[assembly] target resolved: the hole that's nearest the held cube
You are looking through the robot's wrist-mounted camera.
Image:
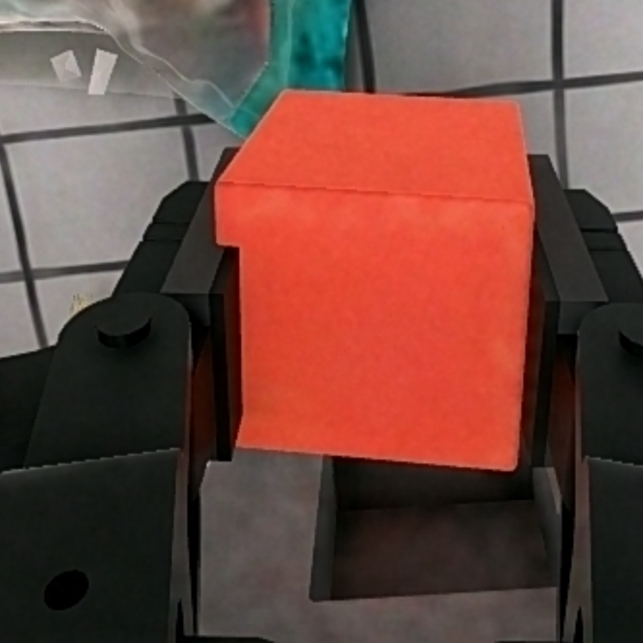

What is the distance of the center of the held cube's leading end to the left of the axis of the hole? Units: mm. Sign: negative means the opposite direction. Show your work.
Leading end at (382, 369), hole at (434, 490)
Gap along the axis ≈ 31.1 mm
Pushed straight in, it lands at (397, 549)
Its miss has a component of 41.5 px left
Scale that way ≈ 6.43 px/mm
Offset = 41.5 / 6.43 = 6.5 mm
Final answer: 6.5

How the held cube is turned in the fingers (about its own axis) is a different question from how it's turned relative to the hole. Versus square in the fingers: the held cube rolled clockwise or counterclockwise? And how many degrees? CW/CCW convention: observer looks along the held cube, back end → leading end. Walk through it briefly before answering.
Across its leading end, its midline runs from (256, 359) to (511, 380)
Square in the fingers, that would run from (254, 367) to (509, 372)
So it's rolled about 6° clockwise
Final answer: clockwise, 6 degrees

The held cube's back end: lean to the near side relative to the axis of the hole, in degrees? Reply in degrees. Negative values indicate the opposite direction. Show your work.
Leading end at (382, 369)
30 mm back along its center line: (386, 170)
If it were straight, that would be at (365, 172)
The difference has a component of 1.5 px to the far side
At about 3.19 px/mm, that's 1.5 / 3.19 = 0.5 mm
Its back end leans asin(0.5 / 30) = 1° that way, so its leading end points to the near side
Final answer: -1

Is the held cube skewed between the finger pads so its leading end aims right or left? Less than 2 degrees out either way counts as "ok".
ok

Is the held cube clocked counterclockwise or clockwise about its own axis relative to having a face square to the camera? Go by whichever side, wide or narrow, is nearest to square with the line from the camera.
clockwise

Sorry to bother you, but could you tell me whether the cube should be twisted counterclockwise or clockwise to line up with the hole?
Counterclockwise

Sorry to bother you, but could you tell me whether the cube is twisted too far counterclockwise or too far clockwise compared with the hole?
Clockwise

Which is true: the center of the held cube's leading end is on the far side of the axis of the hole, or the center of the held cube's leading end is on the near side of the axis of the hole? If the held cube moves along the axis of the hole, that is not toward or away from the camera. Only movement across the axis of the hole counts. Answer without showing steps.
near side
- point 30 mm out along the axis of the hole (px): (423, 328)
